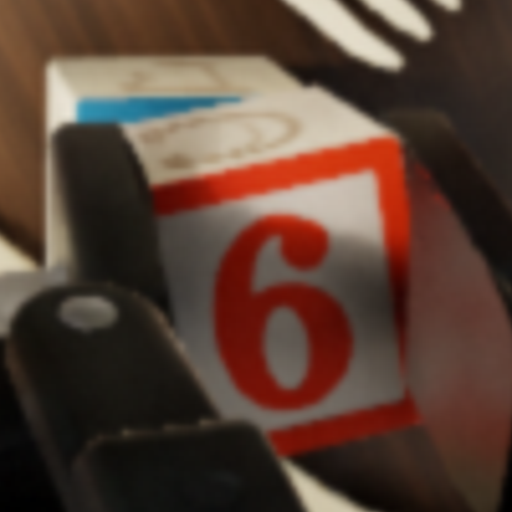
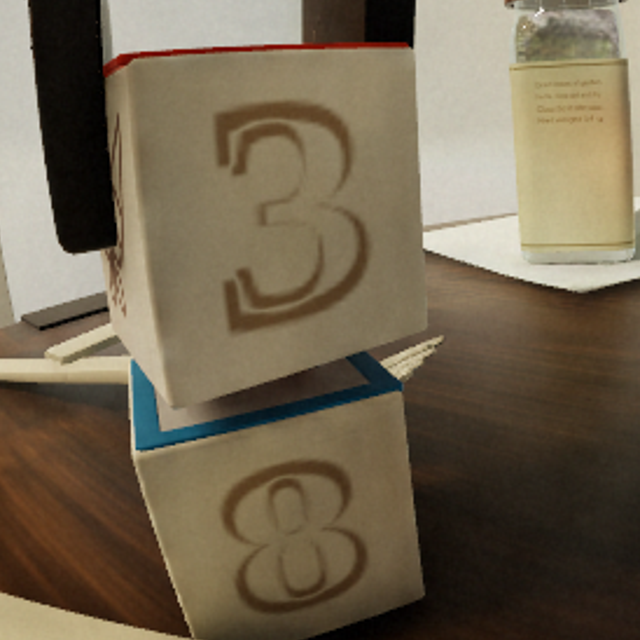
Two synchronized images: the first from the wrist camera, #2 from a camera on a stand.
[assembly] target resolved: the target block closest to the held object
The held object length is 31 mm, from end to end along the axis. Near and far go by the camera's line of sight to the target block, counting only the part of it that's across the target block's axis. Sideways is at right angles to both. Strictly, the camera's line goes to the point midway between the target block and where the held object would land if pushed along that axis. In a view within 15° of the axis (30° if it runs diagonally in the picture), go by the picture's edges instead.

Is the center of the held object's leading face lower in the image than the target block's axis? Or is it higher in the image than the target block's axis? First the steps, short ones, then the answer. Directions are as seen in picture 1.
Leading end at (217, 236), target block at (197, 219)
Gap along the axis ≈ 4.5 mm
Pushed straight on, it lands at (210, 227)
Its miss has a component of 8.2 px toward the bottom of the picture
Scale that way ≈ 8.54 px/mm
Offset = 8.2 / 8.54 = 1.0 mm
Final answer: Lower

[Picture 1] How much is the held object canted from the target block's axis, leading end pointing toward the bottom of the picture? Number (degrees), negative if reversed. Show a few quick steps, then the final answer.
Leading end at (217, 236)
30 mm back along its center line: (270, 315)
If it were straight, that would be at (272, 309)
The difference has a component of 5.8 px toward the bottom of the picture
At about 10.14 px/mm, that's 5.8 / 10.14 = 0.6 mm
Its rear end leans asin(0.6 / 30) = 1° that way, so its leading end points toward the top of the picture
Final answer: -1

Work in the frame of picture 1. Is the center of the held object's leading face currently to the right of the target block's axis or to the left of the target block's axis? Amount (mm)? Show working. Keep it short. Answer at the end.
Leading end at (217, 236), target block at (197, 219)
Gap along the axis ≈ 4.5 mm
Pushed straight on, it lands at (210, 227)
Its miss has a component of 12.8 px to the right
Scale that way ≈ 8.62 px/mm
Offset = 12.8 / 8.62 = 1.5 mm
Final answer: Right, 1.5 mm

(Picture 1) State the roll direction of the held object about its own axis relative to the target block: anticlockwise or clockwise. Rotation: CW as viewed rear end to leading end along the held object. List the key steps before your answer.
Across its leading end, its midline runs from (92, 262) to (339, 209)
Matched to the target block, that would run from (90, 240) to (341, 232)
So it's rolled about 11° anticlockwise
Final answer: Anticlockwise

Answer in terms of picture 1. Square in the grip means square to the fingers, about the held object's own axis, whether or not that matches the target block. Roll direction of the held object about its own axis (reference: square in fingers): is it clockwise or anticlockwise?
Anticlockwise
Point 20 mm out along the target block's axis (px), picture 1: (229, 262)
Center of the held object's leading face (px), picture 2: (254, 333)
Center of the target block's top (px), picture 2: (247, 370)
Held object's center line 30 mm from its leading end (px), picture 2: (221, 64)
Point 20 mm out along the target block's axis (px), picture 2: (221, 199)
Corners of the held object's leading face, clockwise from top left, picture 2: (112, 332), (307, 282), (431, 331), (172, 415)
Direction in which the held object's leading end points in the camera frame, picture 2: [0.06, 0.97, 0.23]
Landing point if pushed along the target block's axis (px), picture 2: (261, 370)

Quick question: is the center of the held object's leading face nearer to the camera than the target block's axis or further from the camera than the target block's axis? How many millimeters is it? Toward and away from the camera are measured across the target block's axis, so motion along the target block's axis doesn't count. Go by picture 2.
Nearer, 0.8 mm

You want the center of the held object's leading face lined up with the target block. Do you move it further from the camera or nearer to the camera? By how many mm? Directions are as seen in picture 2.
Further, 0.8 mm
